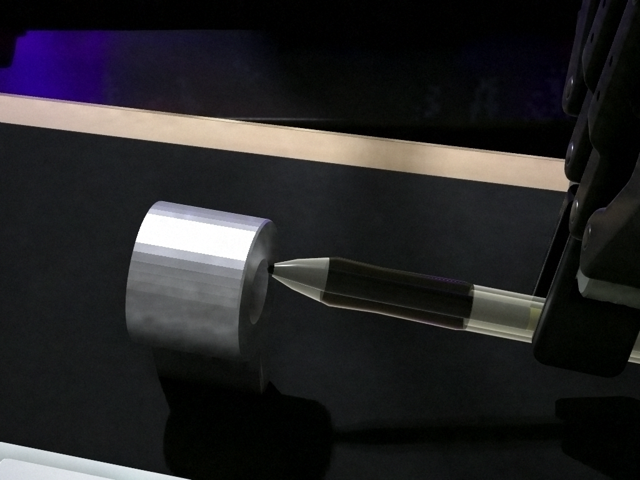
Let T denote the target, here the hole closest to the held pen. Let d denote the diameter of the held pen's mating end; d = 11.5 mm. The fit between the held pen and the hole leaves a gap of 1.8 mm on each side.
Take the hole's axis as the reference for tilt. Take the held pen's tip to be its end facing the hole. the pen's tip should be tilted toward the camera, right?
no

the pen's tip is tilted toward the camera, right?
yes

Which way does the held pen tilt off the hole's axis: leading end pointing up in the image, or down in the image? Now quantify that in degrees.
1 deg up
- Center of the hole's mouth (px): (259, 291)
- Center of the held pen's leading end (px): (266, 269)
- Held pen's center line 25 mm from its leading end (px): (373, 289)
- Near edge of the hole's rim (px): (251, 290)
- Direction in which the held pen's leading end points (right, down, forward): [-0.98, -0.19, -0.09]
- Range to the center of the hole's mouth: 56.0 cm
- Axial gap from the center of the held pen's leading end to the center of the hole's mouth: 0.3 mm
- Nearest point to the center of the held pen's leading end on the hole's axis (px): (260, 291)
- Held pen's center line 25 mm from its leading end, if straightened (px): (372, 287)
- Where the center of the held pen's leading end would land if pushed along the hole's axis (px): (265, 268)
